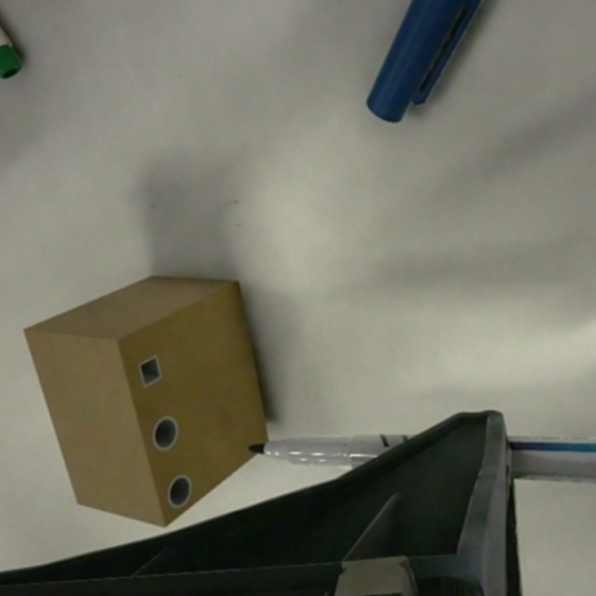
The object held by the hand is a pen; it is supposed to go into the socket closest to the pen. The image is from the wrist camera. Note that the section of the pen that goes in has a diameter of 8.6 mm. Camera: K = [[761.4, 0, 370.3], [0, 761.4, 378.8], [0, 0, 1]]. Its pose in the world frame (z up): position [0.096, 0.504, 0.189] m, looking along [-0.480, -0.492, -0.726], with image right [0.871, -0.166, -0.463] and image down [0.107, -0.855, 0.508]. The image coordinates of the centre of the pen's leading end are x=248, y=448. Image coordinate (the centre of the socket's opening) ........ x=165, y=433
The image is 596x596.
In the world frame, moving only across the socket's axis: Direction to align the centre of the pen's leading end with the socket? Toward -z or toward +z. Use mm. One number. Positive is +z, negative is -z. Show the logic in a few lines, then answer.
Move toward the bottom of the picture ≈ 0.2 mm, along [0.00, -0.74, 0.67]
Move further from the camera ≈ 2.2 mm, along [0.00, -0.67, -0.74]
z: 0.2 × 0.67 + 2.2 × -0.74 = -1.5 mm
Final answer: -1.5
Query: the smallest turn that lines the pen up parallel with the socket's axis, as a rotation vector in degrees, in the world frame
[0, -4, -6]
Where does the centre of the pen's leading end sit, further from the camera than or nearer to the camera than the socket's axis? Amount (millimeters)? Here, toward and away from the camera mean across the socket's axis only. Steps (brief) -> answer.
Leading end at x=248, y=448, socket at x=165, y=433
Gap along the axis ≈ 34.8 mm
Pushed straight in, it lands at x=161, y=431
Its miss has a component of 4.8 px nearer to the camera
Scale that way ≈ 2.23 px/mm
Offset = 4.8 / 2.23 = 2.2 mm
Final answer: Nearer, 2.2 mm
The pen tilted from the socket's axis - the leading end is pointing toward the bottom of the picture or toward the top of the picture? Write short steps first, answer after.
Leading end at x=248, y=448
50 mm back along its center line: x=403, y=453
If it were straight, that would be at x=400, y=477
The difference has a component of 23.7 px toward the top of the picture
At about 3.84 px/mm, that's 23.7 / 3.84 = 6.2 mm
Its back end leans asin(6.2 / 50) = 7° that way, so its leading end points toward the bottom of the picture
Final answer: Down
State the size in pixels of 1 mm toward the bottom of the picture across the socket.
3.2
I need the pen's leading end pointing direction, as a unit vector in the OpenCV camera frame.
[-0.88, 0.02, 0.47]
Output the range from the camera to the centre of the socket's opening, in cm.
25.1 cm
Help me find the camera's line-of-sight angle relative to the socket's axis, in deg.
47 degrees
